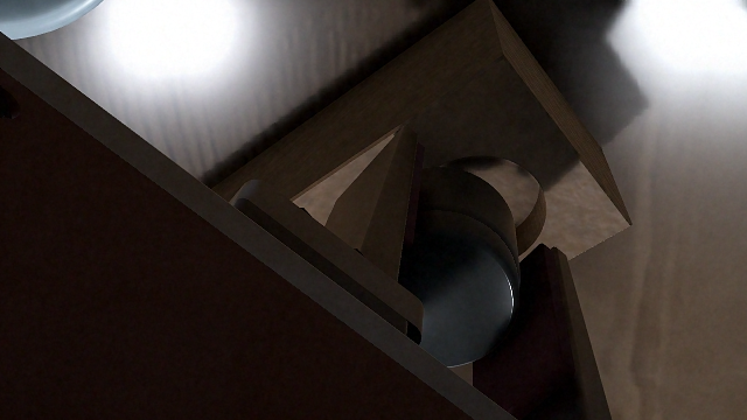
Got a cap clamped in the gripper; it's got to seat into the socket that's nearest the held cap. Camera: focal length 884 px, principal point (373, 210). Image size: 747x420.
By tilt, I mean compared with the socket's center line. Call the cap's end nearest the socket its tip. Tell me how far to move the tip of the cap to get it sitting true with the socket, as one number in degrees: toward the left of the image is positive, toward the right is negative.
3.6°
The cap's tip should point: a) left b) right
a
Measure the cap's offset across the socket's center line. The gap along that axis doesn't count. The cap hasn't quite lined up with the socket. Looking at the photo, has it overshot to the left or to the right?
It has overshot to the left.
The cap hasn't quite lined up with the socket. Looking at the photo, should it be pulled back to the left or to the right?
It should be pulled back to the right.
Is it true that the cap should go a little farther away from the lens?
Yes
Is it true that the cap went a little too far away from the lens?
No
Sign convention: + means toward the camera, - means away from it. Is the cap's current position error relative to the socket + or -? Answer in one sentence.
The error is +.
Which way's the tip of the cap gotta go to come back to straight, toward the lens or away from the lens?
Toward
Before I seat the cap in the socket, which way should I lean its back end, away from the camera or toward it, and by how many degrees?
Away from the camera, by 10.1 degrees.
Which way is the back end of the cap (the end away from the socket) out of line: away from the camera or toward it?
Toward it
